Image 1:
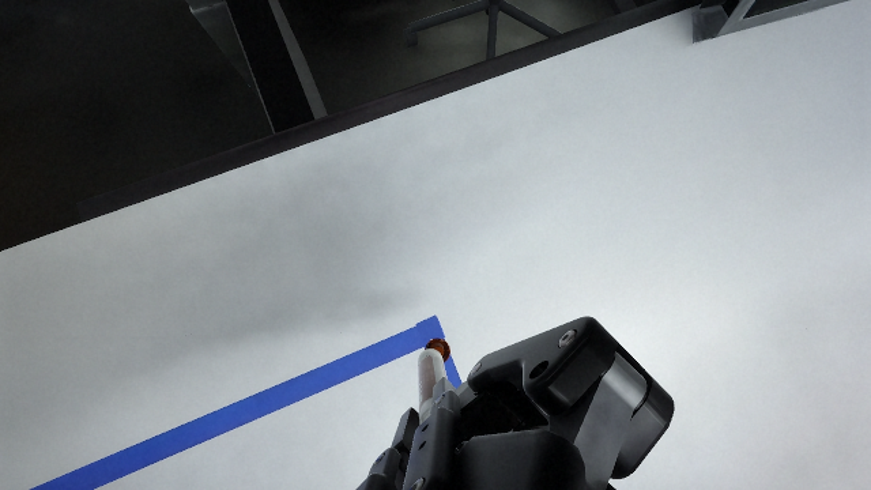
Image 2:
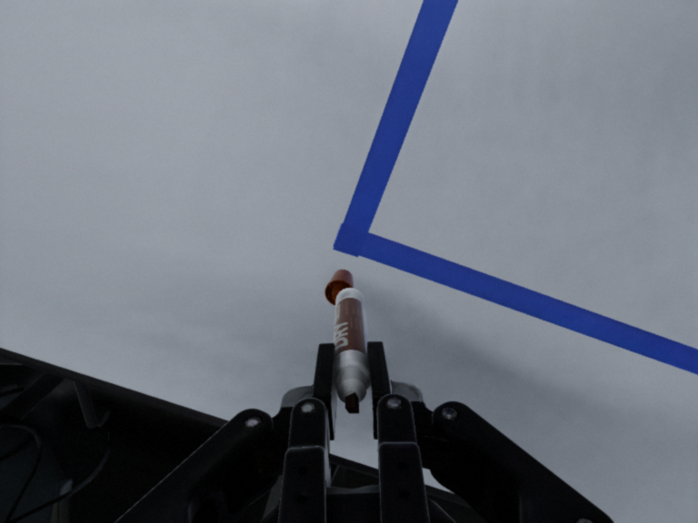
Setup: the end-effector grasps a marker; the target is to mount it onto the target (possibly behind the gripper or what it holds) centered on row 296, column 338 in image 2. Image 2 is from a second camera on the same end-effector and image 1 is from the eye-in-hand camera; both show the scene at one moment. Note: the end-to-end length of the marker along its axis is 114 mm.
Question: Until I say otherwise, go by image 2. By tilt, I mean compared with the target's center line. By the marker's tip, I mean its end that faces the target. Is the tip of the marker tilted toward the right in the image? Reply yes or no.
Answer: no

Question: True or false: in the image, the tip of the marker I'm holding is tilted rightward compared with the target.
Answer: False

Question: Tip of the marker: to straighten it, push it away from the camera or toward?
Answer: Toward

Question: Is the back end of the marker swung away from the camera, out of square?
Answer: No

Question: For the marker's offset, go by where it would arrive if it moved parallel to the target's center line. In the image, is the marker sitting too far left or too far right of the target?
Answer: Right

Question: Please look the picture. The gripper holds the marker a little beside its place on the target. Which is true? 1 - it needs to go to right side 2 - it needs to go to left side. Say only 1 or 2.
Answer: 2

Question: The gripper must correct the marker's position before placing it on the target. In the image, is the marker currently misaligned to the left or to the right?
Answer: To the right
